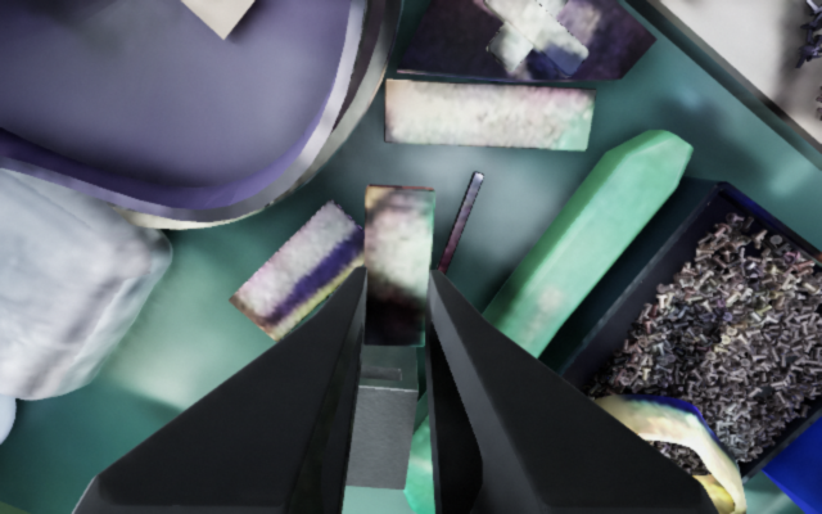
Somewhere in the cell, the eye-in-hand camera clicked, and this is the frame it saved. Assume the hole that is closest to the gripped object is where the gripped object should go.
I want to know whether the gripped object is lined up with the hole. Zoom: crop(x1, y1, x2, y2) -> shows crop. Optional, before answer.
crop(190, 130, 550, 490)
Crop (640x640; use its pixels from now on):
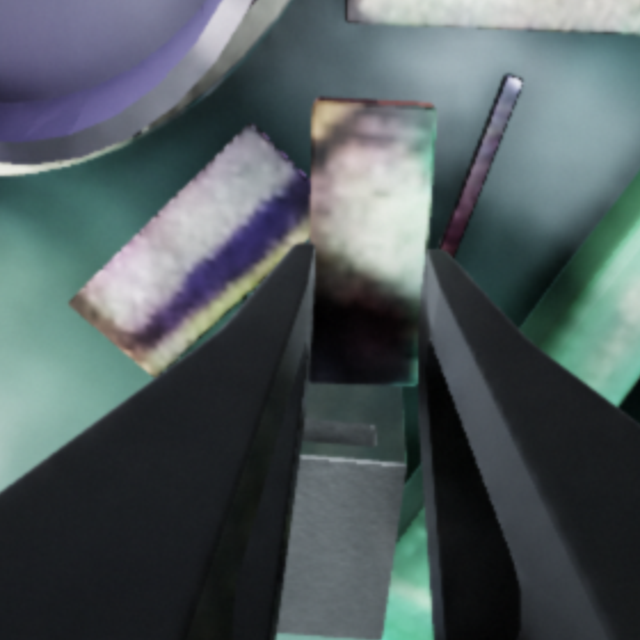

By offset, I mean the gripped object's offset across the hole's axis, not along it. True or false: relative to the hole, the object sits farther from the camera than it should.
False

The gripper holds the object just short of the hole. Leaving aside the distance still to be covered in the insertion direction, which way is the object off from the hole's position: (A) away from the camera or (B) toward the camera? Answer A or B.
B

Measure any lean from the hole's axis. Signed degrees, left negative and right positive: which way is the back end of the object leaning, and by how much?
-3°

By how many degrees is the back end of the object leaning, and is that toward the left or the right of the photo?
3°, toward the left.

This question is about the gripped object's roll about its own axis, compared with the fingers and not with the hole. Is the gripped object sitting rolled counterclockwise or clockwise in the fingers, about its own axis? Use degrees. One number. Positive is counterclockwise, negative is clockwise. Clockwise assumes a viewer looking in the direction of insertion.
-1
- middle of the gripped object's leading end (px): x=362, y=377
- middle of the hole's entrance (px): x=323, y=431
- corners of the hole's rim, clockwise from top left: x=272, y=415, x=376, y=424, x=376, y=447, x=267, y=438
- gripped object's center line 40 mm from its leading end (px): x=373, y=147
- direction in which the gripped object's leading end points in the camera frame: [-0.05, 0.95, 0.30]
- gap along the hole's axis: 15 mm
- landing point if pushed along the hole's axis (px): x=354, y=449
